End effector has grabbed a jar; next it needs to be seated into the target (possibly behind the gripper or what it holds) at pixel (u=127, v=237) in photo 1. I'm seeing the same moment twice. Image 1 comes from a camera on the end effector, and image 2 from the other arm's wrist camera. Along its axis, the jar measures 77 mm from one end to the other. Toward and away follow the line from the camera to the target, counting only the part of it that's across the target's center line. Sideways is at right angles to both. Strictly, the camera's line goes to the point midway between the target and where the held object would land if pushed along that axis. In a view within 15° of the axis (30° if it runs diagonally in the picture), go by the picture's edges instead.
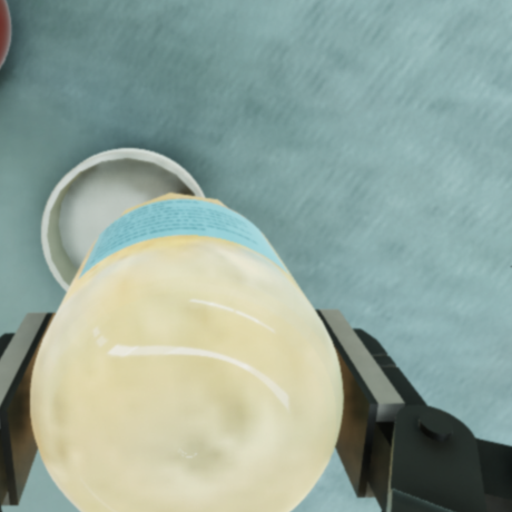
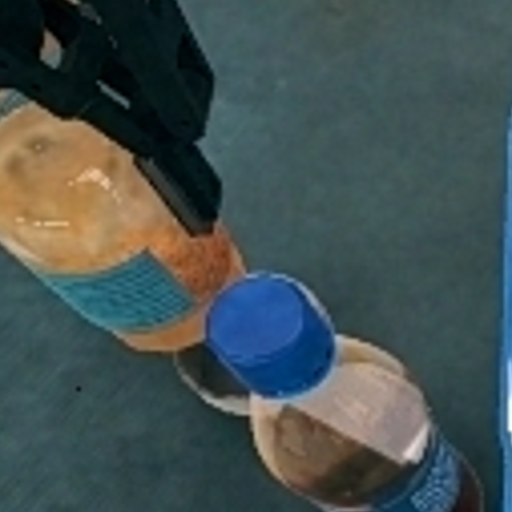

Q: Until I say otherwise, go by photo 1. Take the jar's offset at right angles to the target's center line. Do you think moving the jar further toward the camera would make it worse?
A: No

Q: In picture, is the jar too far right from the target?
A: Yes

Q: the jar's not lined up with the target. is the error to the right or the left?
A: to the right
